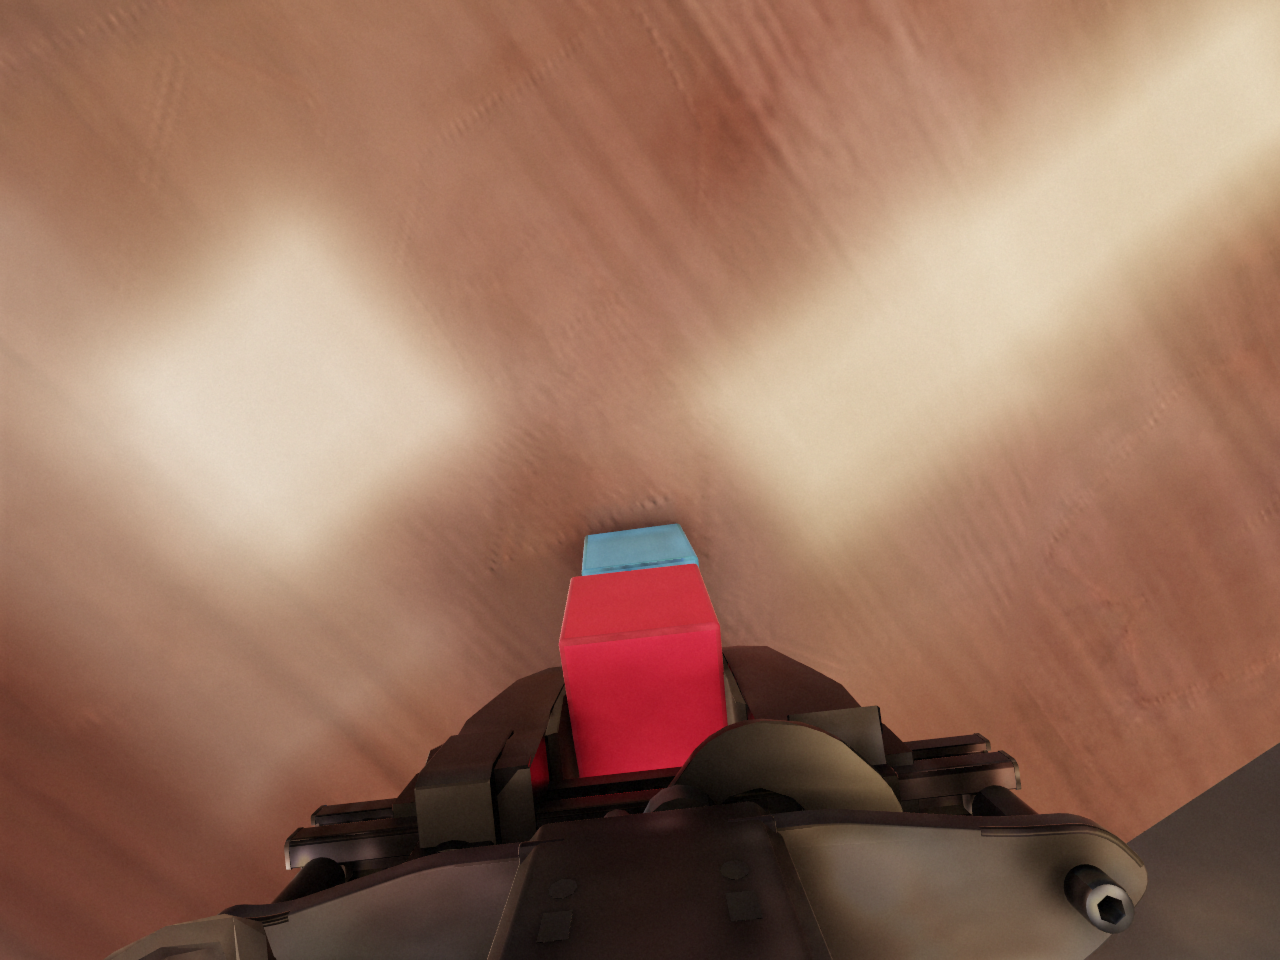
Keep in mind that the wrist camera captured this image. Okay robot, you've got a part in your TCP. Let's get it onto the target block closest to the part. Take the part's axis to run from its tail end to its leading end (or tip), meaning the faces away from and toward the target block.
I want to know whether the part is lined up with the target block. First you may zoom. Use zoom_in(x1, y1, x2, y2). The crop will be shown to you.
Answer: zoom_in(360, 420, 830, 890)
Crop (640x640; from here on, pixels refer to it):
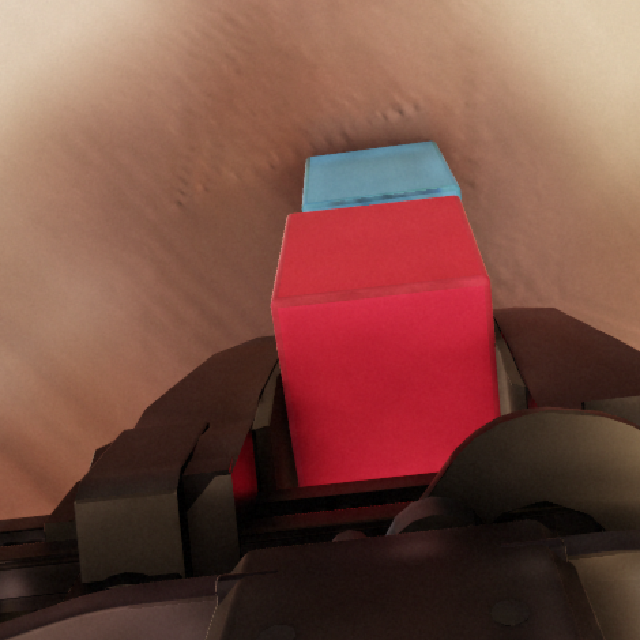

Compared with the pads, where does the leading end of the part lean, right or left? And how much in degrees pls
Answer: 1° left

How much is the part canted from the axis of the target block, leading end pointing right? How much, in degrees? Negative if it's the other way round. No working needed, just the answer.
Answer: 2

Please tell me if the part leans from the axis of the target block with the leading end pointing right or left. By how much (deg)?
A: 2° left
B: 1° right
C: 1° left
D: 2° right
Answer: D

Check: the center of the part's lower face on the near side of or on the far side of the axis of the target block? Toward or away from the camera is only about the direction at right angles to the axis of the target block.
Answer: Near side

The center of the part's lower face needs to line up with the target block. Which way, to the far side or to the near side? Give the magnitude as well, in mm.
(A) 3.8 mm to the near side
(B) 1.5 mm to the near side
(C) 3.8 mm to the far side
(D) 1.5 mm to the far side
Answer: C

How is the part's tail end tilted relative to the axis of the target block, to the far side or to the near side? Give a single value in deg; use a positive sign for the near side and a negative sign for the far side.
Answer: 0

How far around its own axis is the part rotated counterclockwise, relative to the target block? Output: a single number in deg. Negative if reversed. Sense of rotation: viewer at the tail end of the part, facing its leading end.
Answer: -1

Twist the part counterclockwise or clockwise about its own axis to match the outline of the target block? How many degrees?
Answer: 1° counterclockwise

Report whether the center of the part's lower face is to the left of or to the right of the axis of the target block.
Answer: Left

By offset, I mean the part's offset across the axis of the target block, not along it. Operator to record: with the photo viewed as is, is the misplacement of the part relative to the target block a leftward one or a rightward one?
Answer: Leftward

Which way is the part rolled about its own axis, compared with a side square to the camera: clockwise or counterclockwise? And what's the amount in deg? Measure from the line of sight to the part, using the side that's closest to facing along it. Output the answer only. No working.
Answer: 2° counterclockwise

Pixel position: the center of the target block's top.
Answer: [400, 343]

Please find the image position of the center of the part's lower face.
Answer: [392, 368]

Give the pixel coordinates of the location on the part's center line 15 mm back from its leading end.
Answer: [397, 425]

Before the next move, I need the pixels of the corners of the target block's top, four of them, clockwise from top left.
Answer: [299, 205], [461, 181], [492, 468], [345, 491]

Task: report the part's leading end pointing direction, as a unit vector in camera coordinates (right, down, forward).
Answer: [-0.03, -0.24, 0.97]

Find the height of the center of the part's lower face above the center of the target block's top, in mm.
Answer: 13.4

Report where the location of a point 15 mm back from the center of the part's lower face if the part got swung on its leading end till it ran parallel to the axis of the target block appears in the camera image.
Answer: [400, 424]

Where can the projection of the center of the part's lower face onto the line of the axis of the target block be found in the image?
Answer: [407, 385]

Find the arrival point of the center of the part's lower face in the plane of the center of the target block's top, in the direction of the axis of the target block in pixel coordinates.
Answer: [386, 327]
